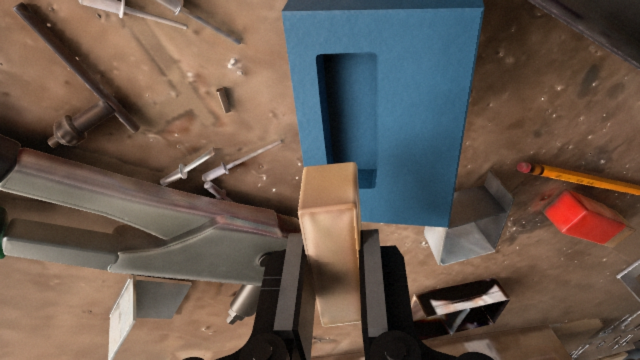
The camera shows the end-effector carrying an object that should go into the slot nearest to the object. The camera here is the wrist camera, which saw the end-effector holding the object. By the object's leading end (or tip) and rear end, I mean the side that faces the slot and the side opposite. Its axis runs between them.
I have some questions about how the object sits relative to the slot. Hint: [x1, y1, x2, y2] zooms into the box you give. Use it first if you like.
[200, 20, 530, 350]
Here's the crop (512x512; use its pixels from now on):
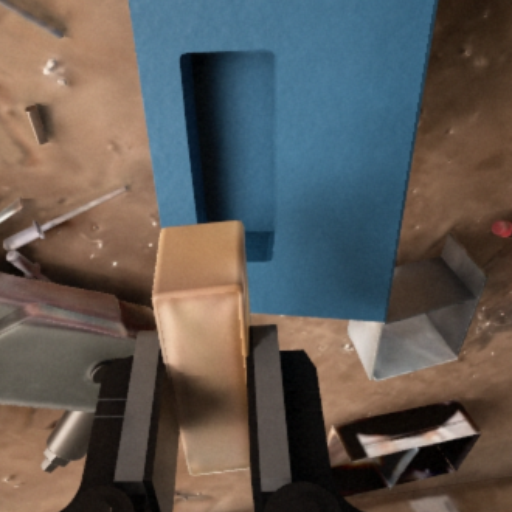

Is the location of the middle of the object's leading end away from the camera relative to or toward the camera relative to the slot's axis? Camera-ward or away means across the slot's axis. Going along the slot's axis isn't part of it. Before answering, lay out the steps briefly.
Leading end at (214, 325), slot at (232, 169)
Gap along the axis ≈ 33.8 mm
Pushed straight in, it lands at (232, 228)
Its miss has a component of 57.2 px away from the camera
Scale that way ≈ 3.07 px/mm
Offset = 57.2 / 3.07 = 18.6 mm
So: away

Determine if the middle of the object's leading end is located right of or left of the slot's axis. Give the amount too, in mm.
3.1 mm right

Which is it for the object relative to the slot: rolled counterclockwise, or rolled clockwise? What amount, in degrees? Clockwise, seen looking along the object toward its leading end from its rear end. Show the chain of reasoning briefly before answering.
Across its leading end, its midline runs from (177, 326) to (252, 323)
Matched to the slot, that would run from (177, 325) to (252, 324)
So it's rolled about 2° counterclockwise
So: 2 degrees counterclockwise

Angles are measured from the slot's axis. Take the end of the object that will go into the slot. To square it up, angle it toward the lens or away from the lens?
Toward the lens

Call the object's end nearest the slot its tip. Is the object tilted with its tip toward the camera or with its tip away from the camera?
It's tilted 5° with its tip away from the camera.

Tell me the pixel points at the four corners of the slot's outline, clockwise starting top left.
(178, 50), (275, 50), (274, 264), (199, 260)

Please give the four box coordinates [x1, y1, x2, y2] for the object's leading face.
[158, 218, 258, 408]

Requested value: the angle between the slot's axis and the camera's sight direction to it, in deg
37

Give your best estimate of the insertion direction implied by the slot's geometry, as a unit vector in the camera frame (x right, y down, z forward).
[0.17, -0.67, 0.72]

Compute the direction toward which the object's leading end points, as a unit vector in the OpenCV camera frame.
[0.05, -0.62, 0.78]

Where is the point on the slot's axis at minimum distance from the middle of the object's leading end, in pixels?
(211, 265)

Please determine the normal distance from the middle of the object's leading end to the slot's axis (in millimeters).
18.9
